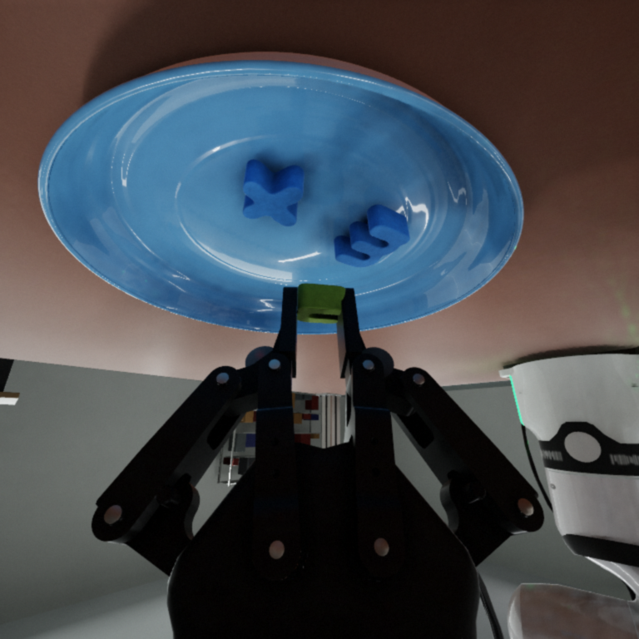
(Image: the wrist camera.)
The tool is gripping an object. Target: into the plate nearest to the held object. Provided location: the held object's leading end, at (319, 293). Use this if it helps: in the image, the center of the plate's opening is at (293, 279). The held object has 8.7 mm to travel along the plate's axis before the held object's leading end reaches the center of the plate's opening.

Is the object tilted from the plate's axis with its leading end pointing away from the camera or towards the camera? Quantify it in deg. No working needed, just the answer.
towards, 1 degree

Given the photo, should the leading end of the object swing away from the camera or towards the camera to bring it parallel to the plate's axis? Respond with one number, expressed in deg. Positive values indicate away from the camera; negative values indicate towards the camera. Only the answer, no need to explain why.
1

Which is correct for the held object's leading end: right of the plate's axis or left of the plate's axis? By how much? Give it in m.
right, 0.0130 m

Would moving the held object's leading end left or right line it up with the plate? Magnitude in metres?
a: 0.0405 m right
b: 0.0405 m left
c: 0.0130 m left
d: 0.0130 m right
c

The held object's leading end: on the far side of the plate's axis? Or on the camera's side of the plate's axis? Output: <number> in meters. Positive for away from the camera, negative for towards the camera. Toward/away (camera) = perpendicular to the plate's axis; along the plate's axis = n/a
-0.0029

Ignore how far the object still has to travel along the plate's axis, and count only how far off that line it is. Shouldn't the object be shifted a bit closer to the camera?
No

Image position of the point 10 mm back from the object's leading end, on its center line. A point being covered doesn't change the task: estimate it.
(318, 312)

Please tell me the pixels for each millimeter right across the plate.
2.0

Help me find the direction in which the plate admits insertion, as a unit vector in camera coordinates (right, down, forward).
[0.01, -0.94, 0.33]

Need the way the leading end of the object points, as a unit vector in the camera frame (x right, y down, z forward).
[0.01, -0.95, 0.31]

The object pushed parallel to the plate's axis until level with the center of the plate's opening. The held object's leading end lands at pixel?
(319, 277)

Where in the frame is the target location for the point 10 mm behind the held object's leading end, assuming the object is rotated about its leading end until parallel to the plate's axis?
(318, 312)

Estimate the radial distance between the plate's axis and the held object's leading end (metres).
0.0134 m
